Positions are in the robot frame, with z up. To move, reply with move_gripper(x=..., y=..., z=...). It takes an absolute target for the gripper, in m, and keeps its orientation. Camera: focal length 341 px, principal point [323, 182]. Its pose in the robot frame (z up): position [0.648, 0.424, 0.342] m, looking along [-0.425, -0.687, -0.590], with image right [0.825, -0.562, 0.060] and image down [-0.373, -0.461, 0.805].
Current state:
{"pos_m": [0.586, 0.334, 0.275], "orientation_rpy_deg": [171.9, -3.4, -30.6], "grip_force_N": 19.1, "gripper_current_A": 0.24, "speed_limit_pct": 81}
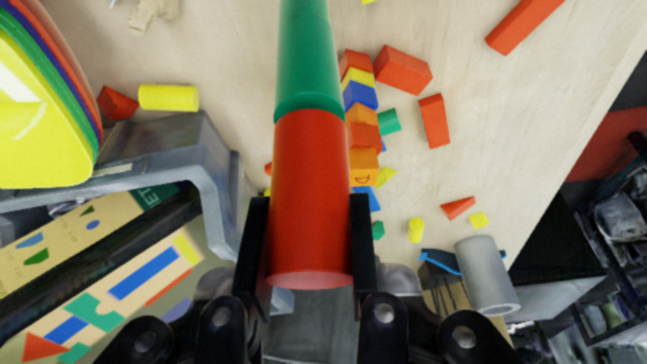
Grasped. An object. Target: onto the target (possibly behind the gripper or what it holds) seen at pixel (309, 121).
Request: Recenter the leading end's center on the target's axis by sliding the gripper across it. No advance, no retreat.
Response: move_gripper(x=0.587, y=0.336, z=0.275)
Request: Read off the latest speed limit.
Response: 81%
